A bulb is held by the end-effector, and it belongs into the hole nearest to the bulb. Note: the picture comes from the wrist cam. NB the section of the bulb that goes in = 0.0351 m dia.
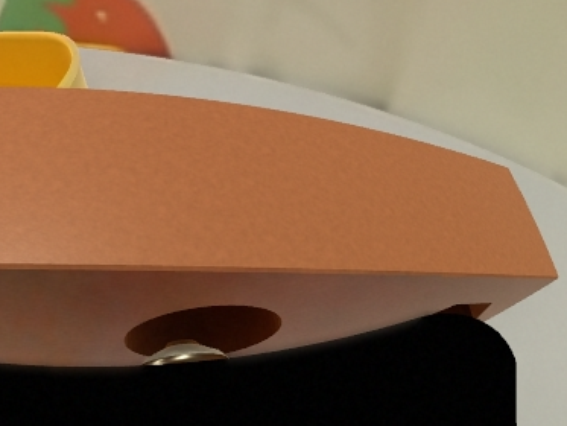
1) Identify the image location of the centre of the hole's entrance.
(203, 336)

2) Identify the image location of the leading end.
(181, 341)

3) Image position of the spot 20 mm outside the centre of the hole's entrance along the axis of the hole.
(214, 421)

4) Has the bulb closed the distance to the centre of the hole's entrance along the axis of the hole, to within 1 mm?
yes

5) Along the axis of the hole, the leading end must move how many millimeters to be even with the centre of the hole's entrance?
0.0 mm

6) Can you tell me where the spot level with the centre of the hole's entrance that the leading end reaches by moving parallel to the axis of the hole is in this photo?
(181, 341)

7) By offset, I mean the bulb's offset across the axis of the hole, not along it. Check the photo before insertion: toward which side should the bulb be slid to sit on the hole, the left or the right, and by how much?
The right, 5.3 mm

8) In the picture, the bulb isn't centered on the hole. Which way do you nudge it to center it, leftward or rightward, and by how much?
Rightward, 5.3 mm

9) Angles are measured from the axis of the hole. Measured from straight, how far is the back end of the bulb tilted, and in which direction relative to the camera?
3°, away from the camera

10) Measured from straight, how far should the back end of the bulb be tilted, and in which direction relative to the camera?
3°, toward the camera
